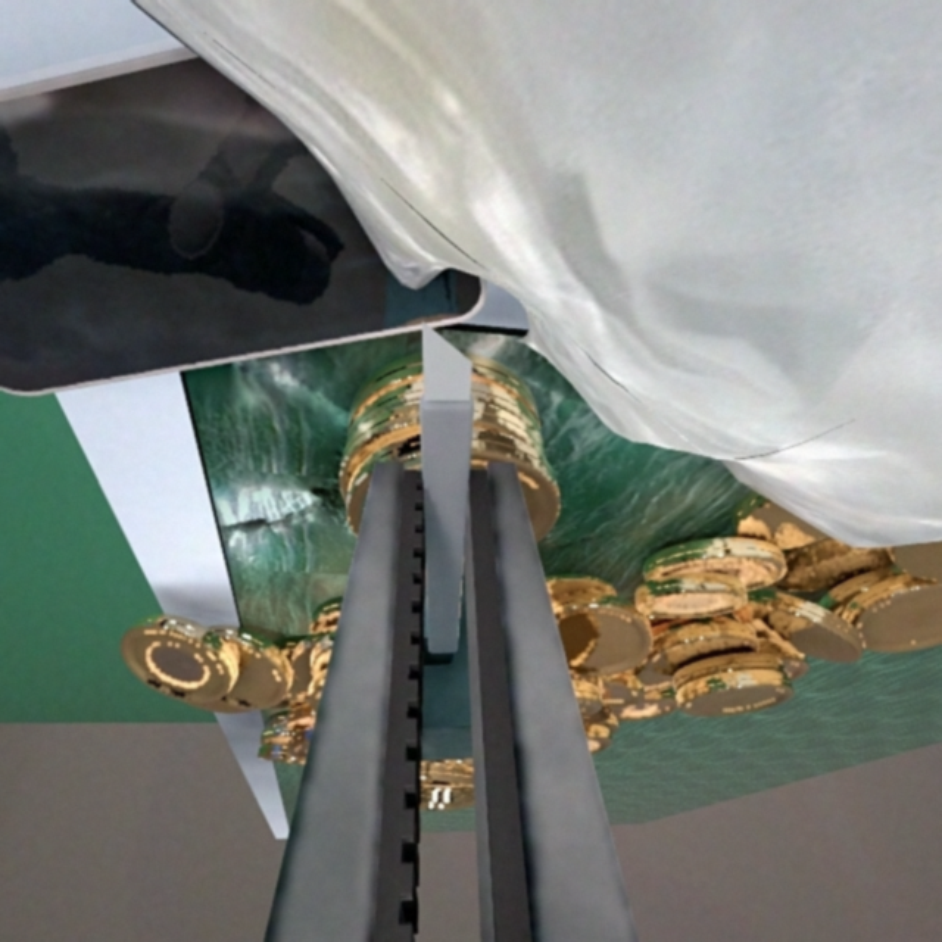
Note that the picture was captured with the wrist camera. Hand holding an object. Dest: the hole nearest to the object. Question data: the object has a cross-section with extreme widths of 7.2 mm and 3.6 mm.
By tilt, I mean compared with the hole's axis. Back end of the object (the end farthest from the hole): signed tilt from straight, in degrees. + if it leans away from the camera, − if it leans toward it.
2°
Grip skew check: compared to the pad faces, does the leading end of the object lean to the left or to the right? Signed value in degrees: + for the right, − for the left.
0
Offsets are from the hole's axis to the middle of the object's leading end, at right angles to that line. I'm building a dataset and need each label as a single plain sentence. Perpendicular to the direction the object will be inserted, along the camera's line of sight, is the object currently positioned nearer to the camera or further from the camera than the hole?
It is positioned nearer to the camera.
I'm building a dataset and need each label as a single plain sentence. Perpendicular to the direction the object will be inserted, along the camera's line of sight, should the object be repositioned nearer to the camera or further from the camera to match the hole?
It should be repositioned further from the camera.
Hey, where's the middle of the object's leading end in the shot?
(442, 647)
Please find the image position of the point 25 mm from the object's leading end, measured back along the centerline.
(443, 600)
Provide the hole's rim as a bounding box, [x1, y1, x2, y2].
[411, 636, 453, 666]
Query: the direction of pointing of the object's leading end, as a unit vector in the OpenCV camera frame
[-0.05, 0.64, 0.77]
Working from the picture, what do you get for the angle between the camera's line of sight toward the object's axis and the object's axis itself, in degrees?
22
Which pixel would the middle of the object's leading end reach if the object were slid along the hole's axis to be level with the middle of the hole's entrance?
(442, 658)
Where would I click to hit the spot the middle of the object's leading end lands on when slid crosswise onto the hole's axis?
(432, 639)
